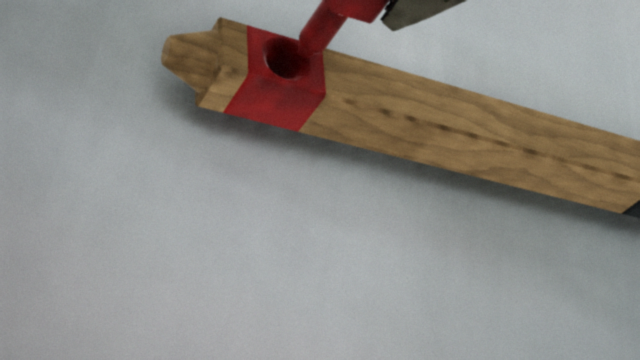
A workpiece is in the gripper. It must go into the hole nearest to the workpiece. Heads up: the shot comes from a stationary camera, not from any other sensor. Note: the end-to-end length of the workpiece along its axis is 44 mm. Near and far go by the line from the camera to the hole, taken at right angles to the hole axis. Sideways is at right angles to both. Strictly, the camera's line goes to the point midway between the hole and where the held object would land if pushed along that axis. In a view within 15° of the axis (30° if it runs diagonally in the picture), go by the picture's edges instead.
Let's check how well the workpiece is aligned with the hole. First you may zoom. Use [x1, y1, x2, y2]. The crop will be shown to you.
[230, 0, 380, 150]
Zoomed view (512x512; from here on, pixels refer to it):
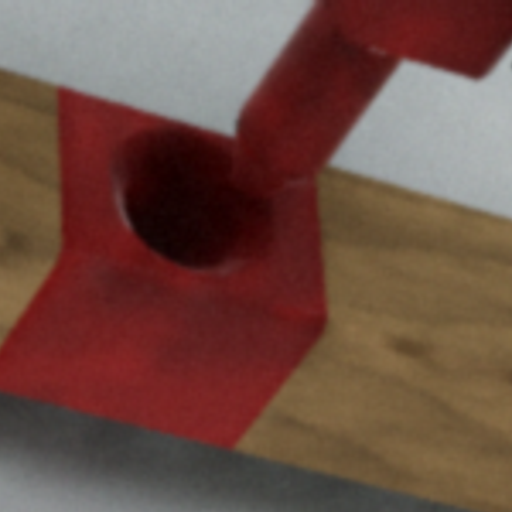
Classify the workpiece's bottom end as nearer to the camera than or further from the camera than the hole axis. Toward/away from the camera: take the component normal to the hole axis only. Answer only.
further
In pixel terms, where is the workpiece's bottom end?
(251, 182)
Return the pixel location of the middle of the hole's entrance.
(192, 201)
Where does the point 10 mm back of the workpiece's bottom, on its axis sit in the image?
(315, 91)
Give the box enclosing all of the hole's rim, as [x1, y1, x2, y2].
[116, 135, 266, 267]
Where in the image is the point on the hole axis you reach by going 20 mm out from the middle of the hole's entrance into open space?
(325, 13)
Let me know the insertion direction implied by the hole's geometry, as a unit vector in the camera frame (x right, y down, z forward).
[-0.45, 0.52, 0.72]
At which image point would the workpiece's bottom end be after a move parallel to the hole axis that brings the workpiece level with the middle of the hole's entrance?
(235, 205)
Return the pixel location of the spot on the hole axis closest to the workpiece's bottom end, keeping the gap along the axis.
(208, 178)
